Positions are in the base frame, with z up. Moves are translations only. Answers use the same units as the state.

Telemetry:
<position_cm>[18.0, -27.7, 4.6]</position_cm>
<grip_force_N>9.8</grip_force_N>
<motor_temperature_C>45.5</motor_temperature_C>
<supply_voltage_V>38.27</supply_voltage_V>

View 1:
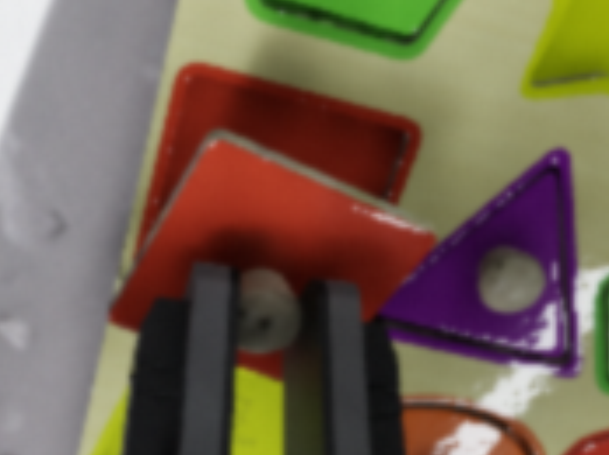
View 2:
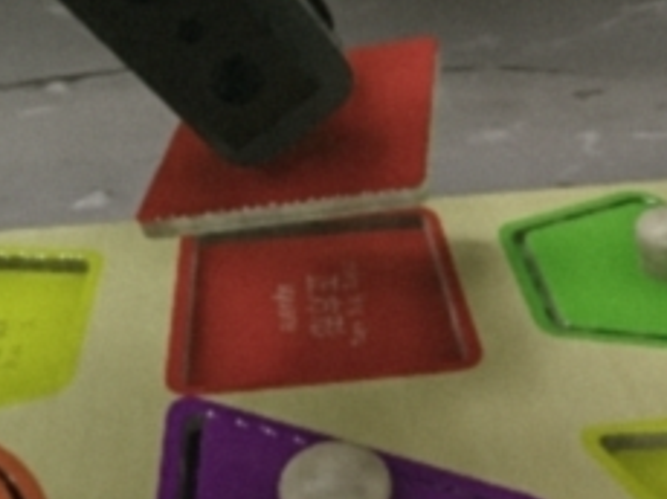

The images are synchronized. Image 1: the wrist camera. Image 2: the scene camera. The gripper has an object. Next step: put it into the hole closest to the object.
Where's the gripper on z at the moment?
4.6
